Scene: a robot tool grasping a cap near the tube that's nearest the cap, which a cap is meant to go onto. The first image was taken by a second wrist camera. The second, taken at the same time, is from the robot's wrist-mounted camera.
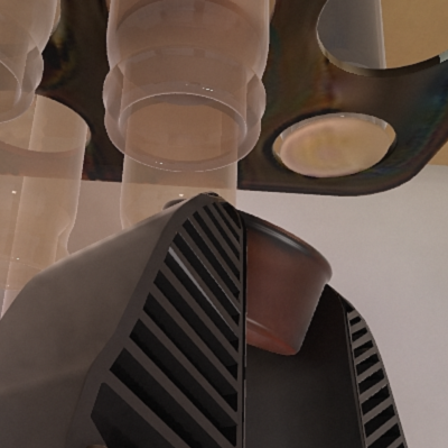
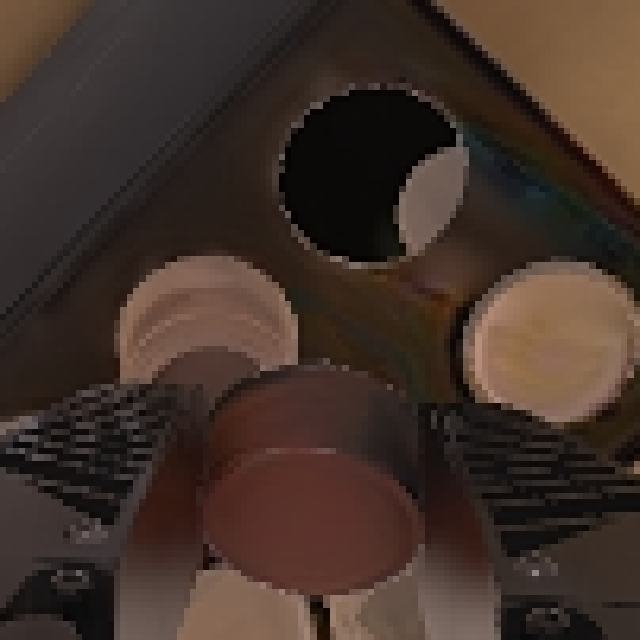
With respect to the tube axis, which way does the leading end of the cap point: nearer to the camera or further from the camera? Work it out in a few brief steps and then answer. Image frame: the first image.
If it were straight, the cap would be seen about 68° from end-on
It's seen about 75° from end-on
Its back end leans 75 - 68 = 7° further from the camera, so its leading end points nearer to the camera
Answer: nearer
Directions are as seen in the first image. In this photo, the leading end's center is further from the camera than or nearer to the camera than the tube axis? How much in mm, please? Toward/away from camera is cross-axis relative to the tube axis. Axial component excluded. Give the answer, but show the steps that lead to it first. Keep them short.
The first image: leading end at (245, 241), tube at (182, 136)
The second image: leading end at (315, 442), tube at (212, 415)
Let g be the gap along the axis, d the offset away from the first image's camera, and s the offset to the right in the first image
s ≈ 11.5 mm
In the first image it looks 16.8 mm out along the axis: 0.84 g + 0.53 d - 0.04 s = 16.8
In the second image it looks 14.0 mm across the axis (right is positive): 0.73 d + 0.68 s = 14.0
Solving: g = 15.2 mm, d = 8.5 mm
Answer: further, 8.5 mm
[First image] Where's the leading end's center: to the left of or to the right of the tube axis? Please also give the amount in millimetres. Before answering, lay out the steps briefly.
Leading end at (245, 241), tube at (182, 136)
Gap along the axis ≈ 15.1 mm
Pushed straight on, it lands at (247, 163)
Its miss has a component of 65.9 px to the right
Scale that way ≈ 5.75 px/mm
Offset = 65.9 / 5.75 = 11.5 mm
Answer: right, 11.5 mm
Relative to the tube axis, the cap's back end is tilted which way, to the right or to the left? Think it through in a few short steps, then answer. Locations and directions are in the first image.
Leading end at (245, 241)
10 mm back along its center line: (223, 294)
If it were straight, that would be at (244, 297)
The difference has a component of 21.0 px to the left
At about 5.99 px/mm, that's 21.0 / 5.99 = 3.5 mm
Its back end leans asin(3.5 / 10) = 20° that way, so its leading end points to the right
Answer: left
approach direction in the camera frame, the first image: [0.05, -0.95, 0.32]
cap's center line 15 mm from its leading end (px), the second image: (310, 529)
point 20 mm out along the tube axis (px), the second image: (217, 483)
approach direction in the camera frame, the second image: [0.01, -0.29, 0.96]
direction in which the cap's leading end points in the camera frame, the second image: [0.14, -0.60, 0.79]
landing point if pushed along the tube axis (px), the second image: (304, 393)
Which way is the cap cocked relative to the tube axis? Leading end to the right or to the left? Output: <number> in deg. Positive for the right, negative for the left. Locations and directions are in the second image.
10
